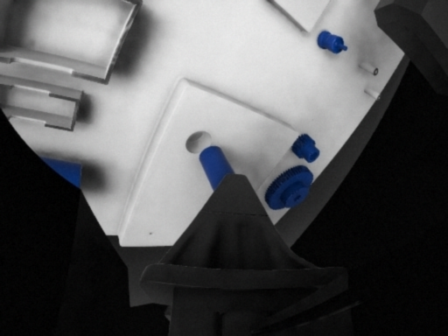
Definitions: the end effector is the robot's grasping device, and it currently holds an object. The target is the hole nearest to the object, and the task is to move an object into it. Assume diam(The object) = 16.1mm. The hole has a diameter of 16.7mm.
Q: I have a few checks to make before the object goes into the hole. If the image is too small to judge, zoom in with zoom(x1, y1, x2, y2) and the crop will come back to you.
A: zoom(170, 110, 270, 210)
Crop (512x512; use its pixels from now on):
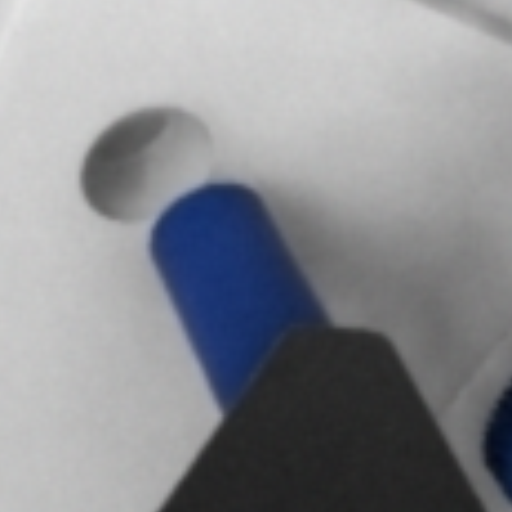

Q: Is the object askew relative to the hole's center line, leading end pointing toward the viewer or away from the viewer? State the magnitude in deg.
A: 1° toward

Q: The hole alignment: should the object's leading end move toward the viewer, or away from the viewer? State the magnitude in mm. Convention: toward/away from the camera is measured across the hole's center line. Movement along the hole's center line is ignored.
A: 12 mm toward

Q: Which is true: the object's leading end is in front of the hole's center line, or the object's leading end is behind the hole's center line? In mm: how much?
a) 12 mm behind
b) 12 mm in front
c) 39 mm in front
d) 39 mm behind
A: a

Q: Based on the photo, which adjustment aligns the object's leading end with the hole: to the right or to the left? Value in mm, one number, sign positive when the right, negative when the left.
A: -2

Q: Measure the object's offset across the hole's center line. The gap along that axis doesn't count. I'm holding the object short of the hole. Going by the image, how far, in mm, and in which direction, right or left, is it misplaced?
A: 2 mm, right

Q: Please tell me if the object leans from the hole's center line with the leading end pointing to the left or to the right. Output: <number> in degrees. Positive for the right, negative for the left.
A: 3
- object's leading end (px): [208, 230]
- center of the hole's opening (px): [148, 167]
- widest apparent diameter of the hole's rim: 138 px
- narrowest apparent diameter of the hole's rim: 105 px
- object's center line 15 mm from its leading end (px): [249, 311]
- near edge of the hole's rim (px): [120, 119]
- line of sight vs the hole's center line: 41°
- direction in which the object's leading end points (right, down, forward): [-0.37, -0.68, 0.64]
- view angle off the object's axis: 46°
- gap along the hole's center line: 2 mm
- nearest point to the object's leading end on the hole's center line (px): [155, 178]
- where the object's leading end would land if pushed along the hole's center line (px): [201, 219]
